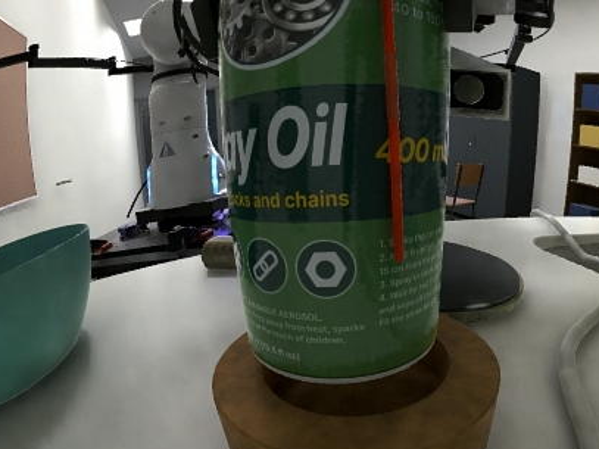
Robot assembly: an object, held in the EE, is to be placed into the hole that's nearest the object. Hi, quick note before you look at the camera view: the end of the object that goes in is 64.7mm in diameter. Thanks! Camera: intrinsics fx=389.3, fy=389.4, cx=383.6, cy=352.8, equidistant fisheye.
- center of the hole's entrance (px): (355, 355)
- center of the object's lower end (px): (342, 331)
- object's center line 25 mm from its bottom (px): (339, 263)
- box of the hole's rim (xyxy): [262, 315, 449, 416]
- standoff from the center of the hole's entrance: 7.6 mm
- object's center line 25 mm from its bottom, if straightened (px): (339, 263)
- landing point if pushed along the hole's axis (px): (344, 350)
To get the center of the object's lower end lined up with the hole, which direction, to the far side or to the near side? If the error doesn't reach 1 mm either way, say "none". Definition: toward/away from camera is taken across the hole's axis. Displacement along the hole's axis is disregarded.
near side
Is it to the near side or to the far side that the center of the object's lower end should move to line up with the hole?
near side
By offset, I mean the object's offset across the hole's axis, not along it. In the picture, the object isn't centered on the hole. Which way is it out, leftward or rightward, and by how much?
Leftward, 3.9 mm
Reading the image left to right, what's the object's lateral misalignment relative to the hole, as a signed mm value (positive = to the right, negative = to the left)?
-3.9 mm
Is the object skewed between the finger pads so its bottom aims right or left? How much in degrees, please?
0°
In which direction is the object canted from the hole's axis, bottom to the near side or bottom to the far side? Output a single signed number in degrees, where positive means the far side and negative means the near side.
1
